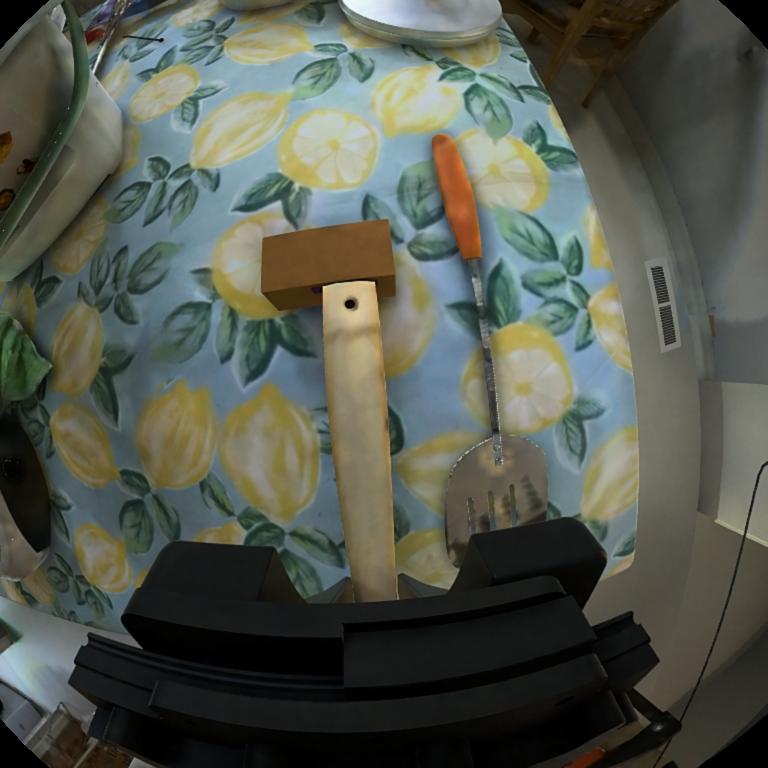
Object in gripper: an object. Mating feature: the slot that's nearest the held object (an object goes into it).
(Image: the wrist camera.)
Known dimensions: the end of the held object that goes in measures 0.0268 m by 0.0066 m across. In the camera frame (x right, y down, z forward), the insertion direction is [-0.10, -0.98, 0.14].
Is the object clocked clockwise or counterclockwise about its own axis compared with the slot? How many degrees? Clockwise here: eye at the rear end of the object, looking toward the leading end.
Clockwise, 3 degrees
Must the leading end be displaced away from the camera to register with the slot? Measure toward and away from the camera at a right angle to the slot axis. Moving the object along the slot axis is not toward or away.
Yes
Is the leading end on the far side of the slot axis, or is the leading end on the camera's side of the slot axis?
Camera's side
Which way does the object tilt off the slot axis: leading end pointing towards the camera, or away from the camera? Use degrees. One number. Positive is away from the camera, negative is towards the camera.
4
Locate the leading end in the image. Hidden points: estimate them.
(347, 284)
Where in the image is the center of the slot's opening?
(344, 286)
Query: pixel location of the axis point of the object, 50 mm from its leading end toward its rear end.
(355, 380)
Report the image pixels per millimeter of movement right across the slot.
1.9
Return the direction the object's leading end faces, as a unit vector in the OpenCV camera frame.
[-0.10, -0.97, 0.22]
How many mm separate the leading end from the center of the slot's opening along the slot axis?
1.3 mm
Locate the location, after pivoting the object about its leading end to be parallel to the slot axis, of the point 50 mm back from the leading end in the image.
(355, 382)
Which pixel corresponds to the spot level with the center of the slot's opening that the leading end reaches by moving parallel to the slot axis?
(347, 281)
